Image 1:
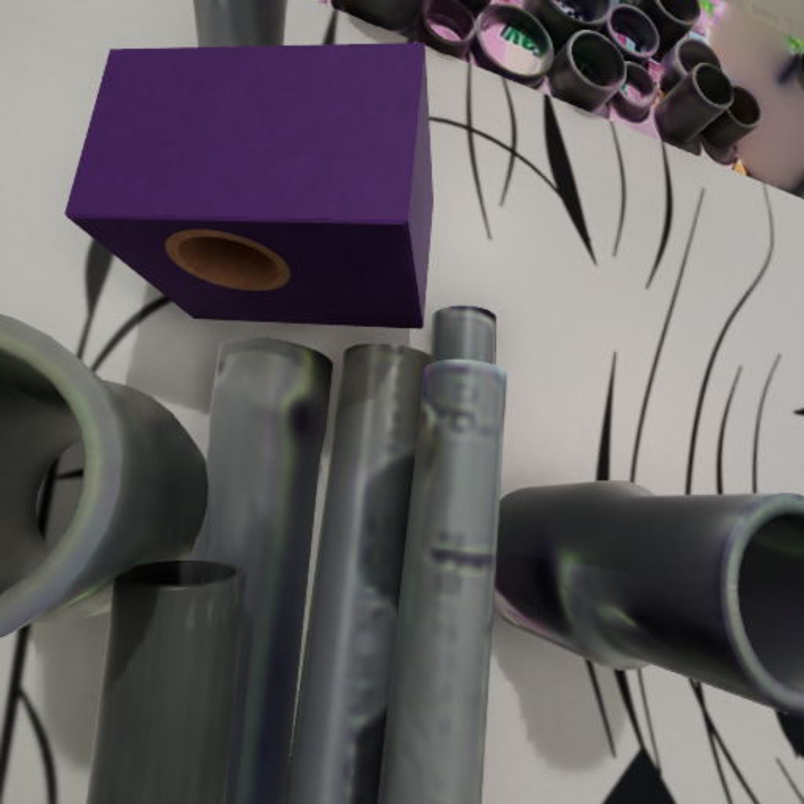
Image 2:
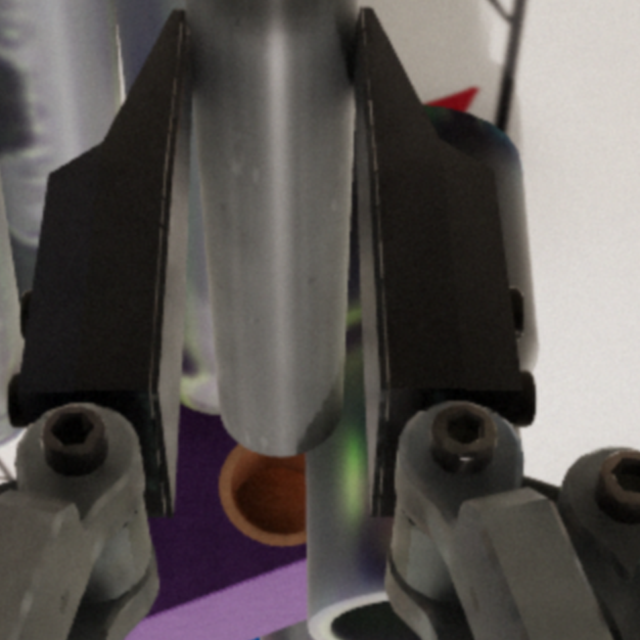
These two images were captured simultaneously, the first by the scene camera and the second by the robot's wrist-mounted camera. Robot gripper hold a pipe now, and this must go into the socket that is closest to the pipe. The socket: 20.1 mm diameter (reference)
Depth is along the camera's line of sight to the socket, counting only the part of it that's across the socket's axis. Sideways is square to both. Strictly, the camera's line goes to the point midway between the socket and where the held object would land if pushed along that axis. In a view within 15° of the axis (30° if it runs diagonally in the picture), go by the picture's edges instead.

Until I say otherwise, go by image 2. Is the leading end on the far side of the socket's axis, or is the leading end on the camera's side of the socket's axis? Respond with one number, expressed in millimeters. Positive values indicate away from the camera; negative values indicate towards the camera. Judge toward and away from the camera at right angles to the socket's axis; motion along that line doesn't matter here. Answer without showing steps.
-12.2

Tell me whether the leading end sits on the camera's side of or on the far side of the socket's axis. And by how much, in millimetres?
camera's side, 12.2 mm

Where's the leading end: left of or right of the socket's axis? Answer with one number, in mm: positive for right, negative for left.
-1.8

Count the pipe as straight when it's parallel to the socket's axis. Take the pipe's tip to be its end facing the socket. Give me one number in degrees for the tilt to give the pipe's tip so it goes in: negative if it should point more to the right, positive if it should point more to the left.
+4°

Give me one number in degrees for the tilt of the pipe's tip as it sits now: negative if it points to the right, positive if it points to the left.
-4°

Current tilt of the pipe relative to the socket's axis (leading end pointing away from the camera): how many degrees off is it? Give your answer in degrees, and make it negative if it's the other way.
-5

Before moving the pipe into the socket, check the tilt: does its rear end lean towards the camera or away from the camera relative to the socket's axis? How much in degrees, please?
away, 5°

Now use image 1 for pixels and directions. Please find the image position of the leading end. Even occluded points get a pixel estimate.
(184, 572)

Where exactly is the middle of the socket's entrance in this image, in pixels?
(230, 263)

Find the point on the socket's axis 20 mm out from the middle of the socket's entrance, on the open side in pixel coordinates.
(213, 354)

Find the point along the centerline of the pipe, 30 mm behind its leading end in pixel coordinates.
(161, 775)

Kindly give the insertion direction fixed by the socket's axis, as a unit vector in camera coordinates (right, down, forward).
[0.09, -0.97, 0.23]

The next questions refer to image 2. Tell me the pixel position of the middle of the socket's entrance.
(282, 486)

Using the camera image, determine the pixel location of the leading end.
(280, 404)

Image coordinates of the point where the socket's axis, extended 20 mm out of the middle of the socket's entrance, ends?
(287, 442)

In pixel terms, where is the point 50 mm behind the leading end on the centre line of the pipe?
(276, 197)

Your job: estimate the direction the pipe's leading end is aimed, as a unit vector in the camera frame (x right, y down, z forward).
[0.02, 0.60, 0.80]

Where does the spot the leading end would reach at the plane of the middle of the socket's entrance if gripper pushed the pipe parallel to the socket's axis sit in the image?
(266, 543)

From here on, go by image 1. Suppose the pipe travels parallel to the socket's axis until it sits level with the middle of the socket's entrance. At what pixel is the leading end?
(244, 237)

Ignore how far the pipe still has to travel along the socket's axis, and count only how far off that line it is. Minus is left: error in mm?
1.7 mm

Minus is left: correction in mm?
-1.7 mm
